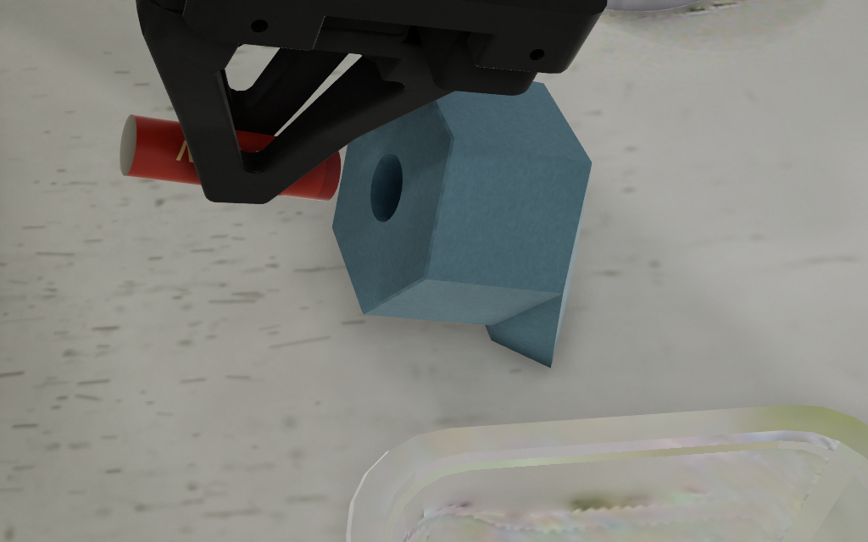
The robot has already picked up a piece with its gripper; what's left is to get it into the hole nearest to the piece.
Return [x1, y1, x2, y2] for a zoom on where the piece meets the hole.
[90, 0, 440, 350]
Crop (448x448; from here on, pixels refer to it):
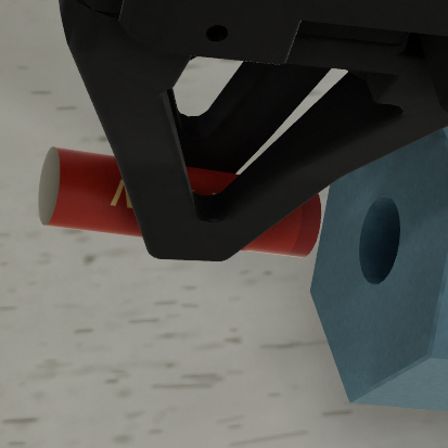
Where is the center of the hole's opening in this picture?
(379, 240)
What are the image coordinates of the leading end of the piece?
(311, 222)
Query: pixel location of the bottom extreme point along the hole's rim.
(372, 284)
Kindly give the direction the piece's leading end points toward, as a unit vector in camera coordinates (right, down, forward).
[0.87, 0.09, 0.49]
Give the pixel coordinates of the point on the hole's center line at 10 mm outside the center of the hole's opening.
(332, 233)
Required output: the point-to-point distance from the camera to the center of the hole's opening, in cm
29.5 cm
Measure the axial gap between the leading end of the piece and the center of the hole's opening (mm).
16.4 mm
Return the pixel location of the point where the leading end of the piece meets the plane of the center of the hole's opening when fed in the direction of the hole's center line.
(389, 233)
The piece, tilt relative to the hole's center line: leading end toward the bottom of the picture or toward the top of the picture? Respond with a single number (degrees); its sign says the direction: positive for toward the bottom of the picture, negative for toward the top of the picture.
0
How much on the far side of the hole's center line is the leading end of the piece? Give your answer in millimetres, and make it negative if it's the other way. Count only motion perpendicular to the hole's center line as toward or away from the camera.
-4.0
